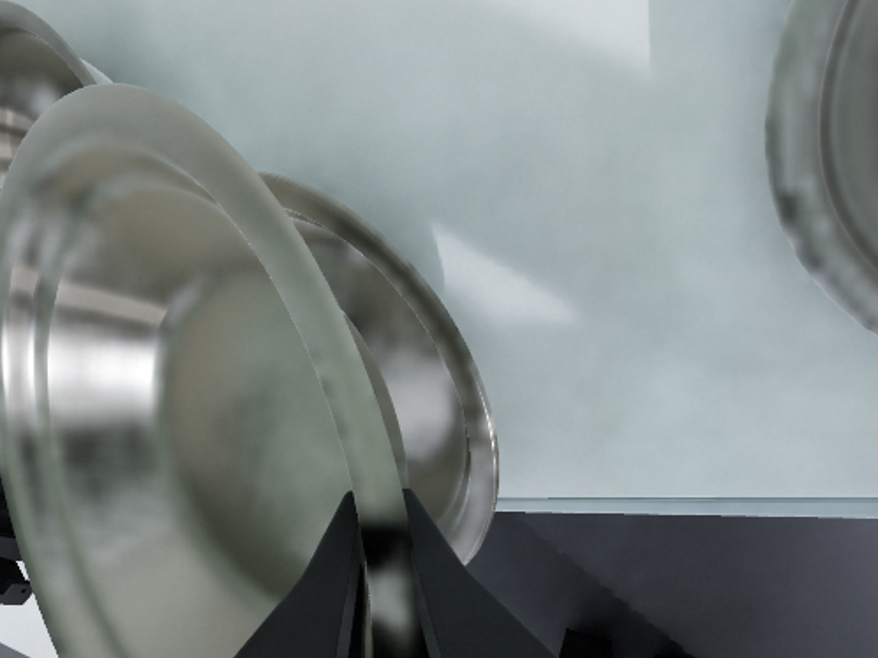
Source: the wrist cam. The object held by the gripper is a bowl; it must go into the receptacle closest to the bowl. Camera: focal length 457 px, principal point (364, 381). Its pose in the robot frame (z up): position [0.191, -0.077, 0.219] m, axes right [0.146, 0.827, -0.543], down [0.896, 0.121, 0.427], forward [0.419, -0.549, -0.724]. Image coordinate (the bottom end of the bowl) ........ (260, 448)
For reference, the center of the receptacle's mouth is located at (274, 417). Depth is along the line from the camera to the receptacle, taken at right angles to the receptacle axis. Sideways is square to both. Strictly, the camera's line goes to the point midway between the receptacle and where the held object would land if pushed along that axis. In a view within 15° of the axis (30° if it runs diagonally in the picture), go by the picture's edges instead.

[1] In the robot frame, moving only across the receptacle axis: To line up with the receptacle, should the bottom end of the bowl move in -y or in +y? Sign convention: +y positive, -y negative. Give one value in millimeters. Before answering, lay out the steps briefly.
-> Move down in the image ≈ -8.1 mm, along [0.83, 0.56, 0.00]
Move away from the camera ≈ 29.9 mm, along [0.56, -0.83, 0.00]
y: -8.1 × 0.56 + 29.9 × -0.83 = -29.4 mm
Answer: -29.4
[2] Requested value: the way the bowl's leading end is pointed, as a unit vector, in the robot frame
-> [0.29, 0.06, -0.96]
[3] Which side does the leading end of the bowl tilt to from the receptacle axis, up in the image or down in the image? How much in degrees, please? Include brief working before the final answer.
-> Leading end at (260, 448)
50 mm back along its center line: (154, 482)
If it were straight, that would be at (166, 518)
The difference has a component of 36.1 px up in the image
At about 2.67 px/mm, that's 36.1 / 2.67 = 13.5 mm
Its back end leans asin(13.5 / 50) = 16° that way, so its leading end points down in the image
Answer: 16° down
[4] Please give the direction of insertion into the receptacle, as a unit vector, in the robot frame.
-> [0.00, 0.00, -1.00]
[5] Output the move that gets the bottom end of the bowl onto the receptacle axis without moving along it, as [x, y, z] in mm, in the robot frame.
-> [10.2, -29.3, 0.0]
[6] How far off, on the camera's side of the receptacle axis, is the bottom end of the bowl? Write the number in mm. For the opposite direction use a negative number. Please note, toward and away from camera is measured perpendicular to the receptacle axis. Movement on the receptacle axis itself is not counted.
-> 29.9
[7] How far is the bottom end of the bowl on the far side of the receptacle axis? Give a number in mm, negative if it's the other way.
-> -29.9
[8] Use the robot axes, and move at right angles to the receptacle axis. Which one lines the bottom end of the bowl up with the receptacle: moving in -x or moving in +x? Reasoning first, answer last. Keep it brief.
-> Move down in the image ≈ -8.1 mm, along [0.83, 0.56, 0.00]
Move away from the camera ≈ 29.9 mm, along [0.56, -0.83, 0.00]
x: -8.1 × 0.83 + 29.9 × 0.56 = 10.0 mm
Answer: +x
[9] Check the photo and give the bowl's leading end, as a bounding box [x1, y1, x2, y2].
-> [168, 274, 402, 613]
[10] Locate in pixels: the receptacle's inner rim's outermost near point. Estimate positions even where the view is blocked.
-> (417, 309)
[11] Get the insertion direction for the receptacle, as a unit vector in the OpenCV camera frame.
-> [0.54, -0.43, 0.72]
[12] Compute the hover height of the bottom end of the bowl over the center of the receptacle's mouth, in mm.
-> 37.1
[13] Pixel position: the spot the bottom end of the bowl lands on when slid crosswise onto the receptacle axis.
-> (224, 453)
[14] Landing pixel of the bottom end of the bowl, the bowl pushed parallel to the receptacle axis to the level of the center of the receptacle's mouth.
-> (311, 409)
